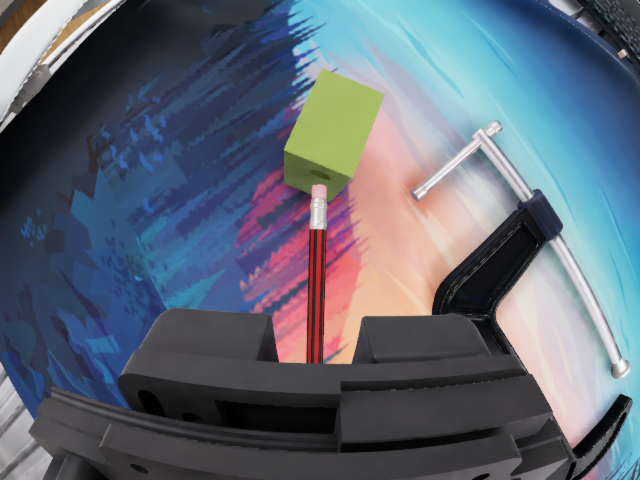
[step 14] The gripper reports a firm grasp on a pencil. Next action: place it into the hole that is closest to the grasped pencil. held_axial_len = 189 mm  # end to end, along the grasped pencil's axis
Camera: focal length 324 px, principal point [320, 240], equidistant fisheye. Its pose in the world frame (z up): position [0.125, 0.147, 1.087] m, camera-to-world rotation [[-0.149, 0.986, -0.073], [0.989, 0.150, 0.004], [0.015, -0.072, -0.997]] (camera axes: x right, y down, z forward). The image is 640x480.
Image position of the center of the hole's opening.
[320, 174]
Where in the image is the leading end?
[319, 185]
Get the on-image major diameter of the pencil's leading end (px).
15 px
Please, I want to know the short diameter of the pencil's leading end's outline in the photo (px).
3 px
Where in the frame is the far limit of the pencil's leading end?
[318, 187]
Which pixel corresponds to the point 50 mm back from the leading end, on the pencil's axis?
[316, 288]
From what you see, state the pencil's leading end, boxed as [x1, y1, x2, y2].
[312, 183, 326, 187]
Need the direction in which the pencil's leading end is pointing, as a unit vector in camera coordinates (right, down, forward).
[0.03, -1.00, 0.07]
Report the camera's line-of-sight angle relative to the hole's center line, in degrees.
75°
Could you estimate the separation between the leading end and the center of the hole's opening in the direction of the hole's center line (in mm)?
7 mm
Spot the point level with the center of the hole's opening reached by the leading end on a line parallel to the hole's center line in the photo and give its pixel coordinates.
[324, 173]
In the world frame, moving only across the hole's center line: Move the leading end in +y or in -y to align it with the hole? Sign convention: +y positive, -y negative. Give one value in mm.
-2
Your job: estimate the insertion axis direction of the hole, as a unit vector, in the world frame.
[-0.97, 0.22, 0.00]
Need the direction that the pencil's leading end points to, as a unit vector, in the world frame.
[-0.99, -0.12, 0.01]
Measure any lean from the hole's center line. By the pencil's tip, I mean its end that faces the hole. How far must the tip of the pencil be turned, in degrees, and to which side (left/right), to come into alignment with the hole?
20 degrees, right
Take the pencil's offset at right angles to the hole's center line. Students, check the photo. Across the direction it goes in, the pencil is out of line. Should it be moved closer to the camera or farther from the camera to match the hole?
Farther
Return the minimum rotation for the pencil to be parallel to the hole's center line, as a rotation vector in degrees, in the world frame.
[0, 0, -20]
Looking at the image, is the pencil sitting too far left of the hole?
No
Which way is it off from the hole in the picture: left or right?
Right
